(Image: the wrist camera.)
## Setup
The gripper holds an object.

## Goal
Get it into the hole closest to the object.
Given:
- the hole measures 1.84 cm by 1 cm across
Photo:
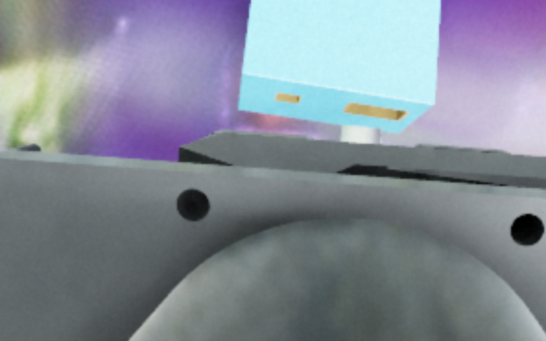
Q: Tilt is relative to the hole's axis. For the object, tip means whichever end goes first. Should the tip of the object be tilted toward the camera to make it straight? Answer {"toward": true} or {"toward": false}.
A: {"toward": true}
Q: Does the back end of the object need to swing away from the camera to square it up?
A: Yes
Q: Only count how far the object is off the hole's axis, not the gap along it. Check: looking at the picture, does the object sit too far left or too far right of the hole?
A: Too far left
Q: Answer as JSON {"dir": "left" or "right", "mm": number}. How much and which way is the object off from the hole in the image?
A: {"dir": "left", "mm": 4.2}
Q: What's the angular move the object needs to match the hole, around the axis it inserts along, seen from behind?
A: 12 degrees clockwise
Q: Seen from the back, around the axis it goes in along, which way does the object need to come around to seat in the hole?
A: Clockwise
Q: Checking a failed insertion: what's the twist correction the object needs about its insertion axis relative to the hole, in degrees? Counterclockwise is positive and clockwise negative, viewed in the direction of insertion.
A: -12°
